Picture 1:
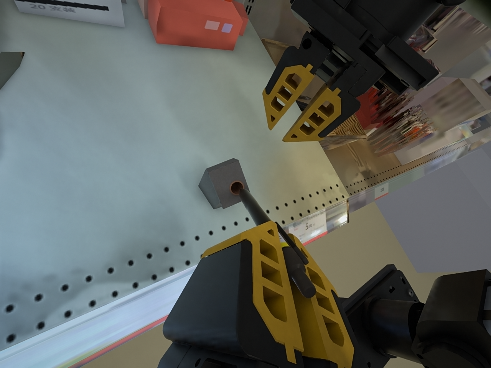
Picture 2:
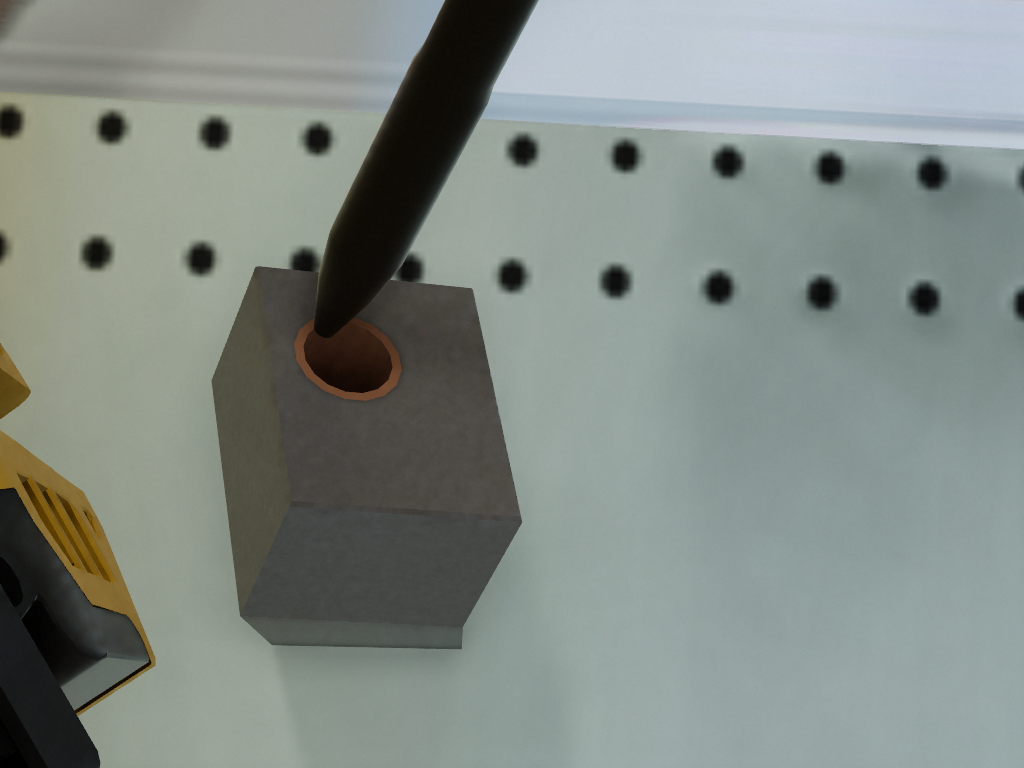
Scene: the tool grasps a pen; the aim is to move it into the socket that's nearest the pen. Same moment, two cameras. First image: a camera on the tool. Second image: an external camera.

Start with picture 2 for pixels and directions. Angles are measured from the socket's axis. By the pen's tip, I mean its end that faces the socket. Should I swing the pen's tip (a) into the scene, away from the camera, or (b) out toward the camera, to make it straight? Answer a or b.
a
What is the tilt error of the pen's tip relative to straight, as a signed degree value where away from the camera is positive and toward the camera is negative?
-3°
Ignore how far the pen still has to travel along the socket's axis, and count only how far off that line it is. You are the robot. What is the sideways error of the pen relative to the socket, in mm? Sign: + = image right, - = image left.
-4.7 mm
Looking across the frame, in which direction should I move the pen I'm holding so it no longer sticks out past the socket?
To the right.
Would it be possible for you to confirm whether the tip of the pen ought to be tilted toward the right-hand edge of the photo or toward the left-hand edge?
It ought to be tilted toward the right-hand edge.
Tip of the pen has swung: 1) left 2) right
1
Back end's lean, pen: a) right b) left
a
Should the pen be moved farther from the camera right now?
No
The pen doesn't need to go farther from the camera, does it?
No, it doesn't.
